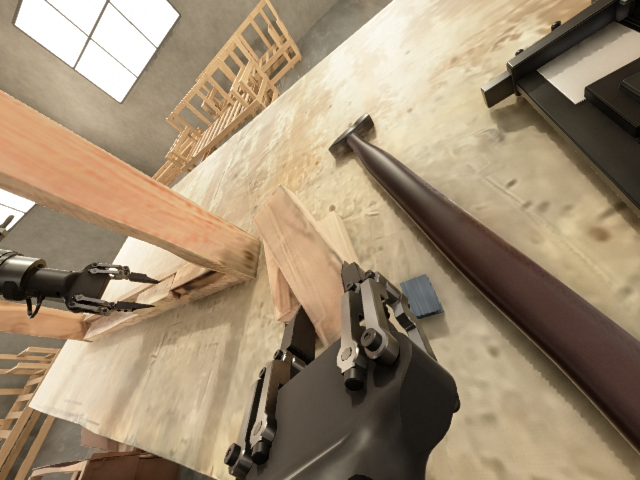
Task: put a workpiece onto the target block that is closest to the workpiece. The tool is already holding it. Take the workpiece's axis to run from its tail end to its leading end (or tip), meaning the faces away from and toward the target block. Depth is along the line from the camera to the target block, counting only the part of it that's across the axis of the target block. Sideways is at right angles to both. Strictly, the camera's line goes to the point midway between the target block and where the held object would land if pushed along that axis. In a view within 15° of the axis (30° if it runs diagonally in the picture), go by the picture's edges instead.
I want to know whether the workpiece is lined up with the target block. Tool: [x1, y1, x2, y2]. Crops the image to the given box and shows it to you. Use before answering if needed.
[200, 80, 500, 380]
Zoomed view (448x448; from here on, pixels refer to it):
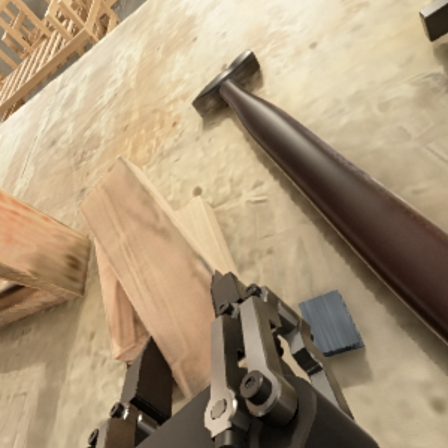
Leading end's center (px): (168, 263)
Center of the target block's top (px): (198, 279)
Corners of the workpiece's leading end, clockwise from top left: (139, 168), (276, 337), (207, 395), (98, 215)
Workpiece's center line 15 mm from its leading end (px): (155, 259)
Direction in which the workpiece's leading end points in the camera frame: [0.52, 0.24, 0.82]
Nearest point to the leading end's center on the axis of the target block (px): (170, 259)
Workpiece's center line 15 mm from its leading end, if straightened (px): (154, 253)
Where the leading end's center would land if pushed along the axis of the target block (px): (197, 282)

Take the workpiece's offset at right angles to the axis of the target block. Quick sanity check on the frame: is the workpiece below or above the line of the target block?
Below

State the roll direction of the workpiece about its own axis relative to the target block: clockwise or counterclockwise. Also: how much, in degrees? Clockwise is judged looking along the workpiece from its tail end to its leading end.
14° counterclockwise

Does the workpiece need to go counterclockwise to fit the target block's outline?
No

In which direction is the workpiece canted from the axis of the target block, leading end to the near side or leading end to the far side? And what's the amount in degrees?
12° to the far side

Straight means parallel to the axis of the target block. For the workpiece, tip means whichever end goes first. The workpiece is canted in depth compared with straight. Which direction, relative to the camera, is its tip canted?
Away from the camera
